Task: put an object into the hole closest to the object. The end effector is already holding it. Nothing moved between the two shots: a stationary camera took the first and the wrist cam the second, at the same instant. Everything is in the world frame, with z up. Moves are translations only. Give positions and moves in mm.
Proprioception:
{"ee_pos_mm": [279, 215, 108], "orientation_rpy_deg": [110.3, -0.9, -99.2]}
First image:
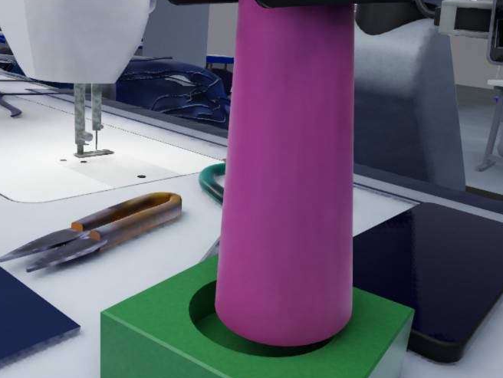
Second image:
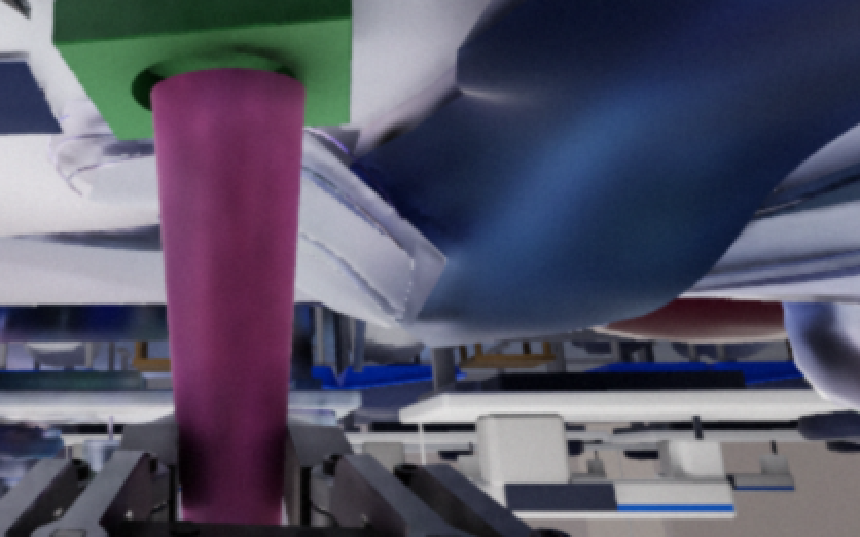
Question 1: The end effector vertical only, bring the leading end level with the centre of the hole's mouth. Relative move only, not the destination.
[0, 0, -3]
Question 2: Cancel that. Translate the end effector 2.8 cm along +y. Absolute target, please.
[279, 243, 108]
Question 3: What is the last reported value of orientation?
[110.3, -0.9, -99.2]
